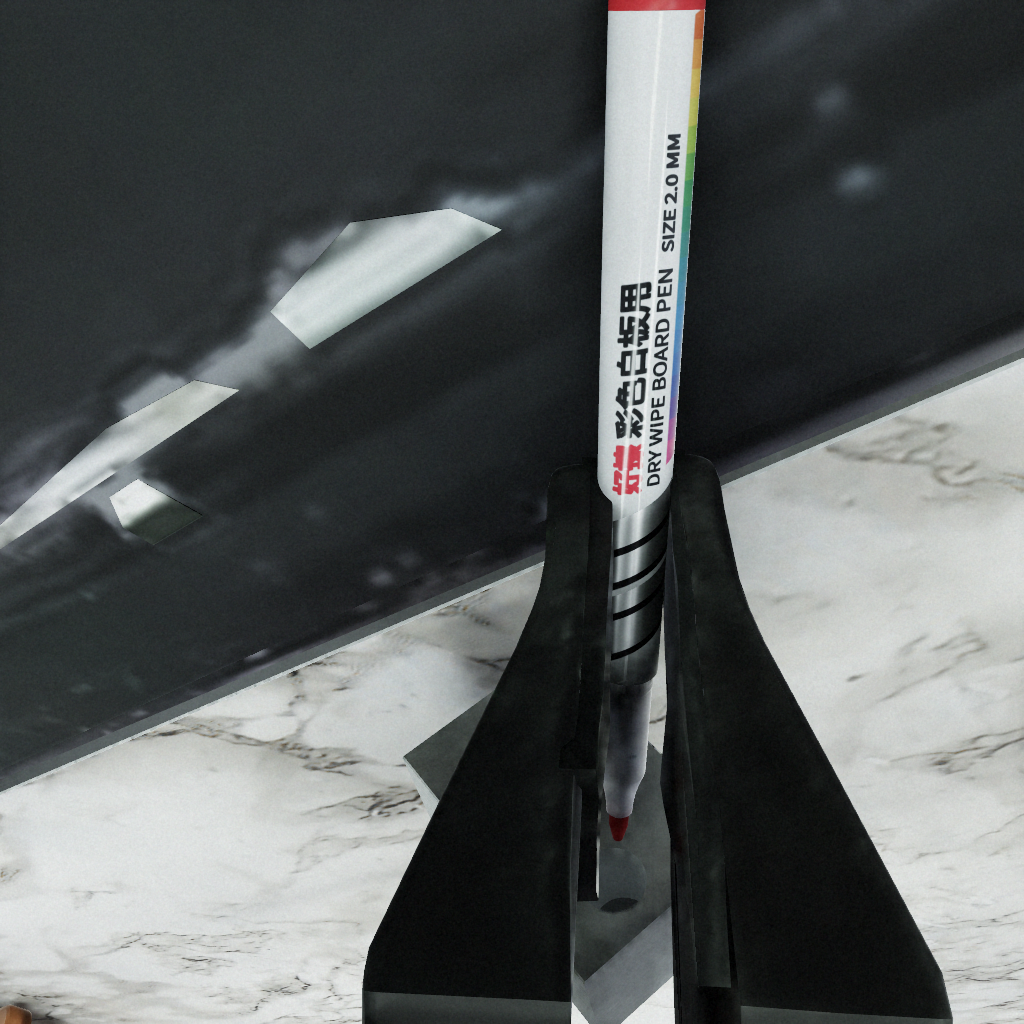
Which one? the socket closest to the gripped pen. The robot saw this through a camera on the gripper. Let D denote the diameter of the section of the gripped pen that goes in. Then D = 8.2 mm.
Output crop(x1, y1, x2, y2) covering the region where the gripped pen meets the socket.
crop(470, 690, 770, 990)
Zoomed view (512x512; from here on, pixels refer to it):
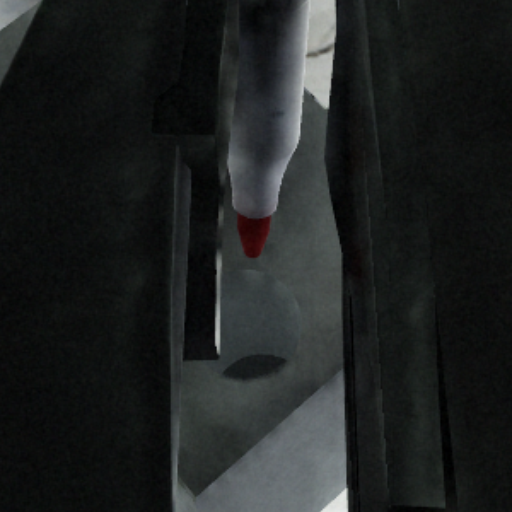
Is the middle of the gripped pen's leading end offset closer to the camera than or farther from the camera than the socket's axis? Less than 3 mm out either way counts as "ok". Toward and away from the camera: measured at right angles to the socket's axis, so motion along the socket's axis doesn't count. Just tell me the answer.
ok
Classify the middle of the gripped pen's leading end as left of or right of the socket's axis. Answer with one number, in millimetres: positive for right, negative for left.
2.3
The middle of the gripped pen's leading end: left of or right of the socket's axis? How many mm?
right, 2.3 mm
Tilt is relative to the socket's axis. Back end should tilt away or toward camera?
toward
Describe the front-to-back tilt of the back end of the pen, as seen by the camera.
Leaning away from the camera
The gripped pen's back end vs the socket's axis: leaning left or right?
right
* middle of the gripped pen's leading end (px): x=252, y=254
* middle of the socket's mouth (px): x=244, y=323
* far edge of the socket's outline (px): x=233, y=270
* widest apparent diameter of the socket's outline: 114 px
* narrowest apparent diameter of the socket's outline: 110 px
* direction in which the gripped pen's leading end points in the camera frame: [0.01, 0.89, 0.45]
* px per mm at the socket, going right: 9.2
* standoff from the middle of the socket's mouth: 15.4 mm
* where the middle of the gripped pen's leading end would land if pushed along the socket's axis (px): x=265, y=322
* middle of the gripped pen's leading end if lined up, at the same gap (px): x=229, y=256
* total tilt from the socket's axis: 19.8°
